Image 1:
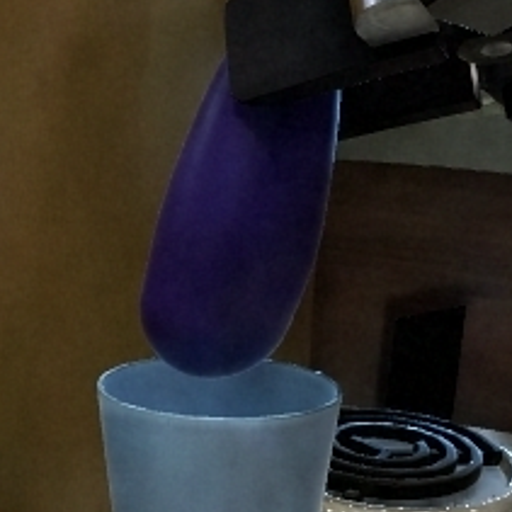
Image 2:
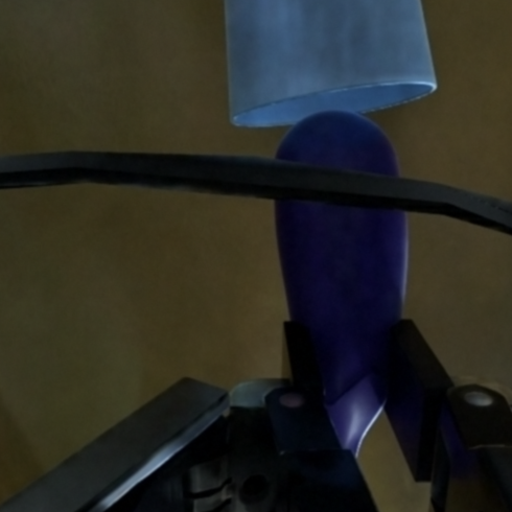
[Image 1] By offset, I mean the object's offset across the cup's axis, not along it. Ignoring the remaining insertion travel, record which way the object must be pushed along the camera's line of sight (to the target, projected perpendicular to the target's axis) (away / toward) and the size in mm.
Toward, 3.3 mm
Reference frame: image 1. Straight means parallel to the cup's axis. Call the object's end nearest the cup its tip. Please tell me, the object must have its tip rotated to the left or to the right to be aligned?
To the right.
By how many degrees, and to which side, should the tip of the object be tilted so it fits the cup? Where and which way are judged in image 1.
11° to the right
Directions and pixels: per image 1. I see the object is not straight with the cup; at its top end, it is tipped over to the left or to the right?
It is tipped to the right.
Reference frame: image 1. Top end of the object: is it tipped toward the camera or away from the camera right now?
toward
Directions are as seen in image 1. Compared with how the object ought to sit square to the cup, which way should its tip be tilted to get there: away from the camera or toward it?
Toward it
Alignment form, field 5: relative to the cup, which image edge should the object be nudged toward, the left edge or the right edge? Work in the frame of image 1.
Right edge
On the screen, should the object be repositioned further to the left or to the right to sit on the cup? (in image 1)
It should be repositioned further to the right.
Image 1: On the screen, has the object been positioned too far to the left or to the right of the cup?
It has been positioned too far to the left.
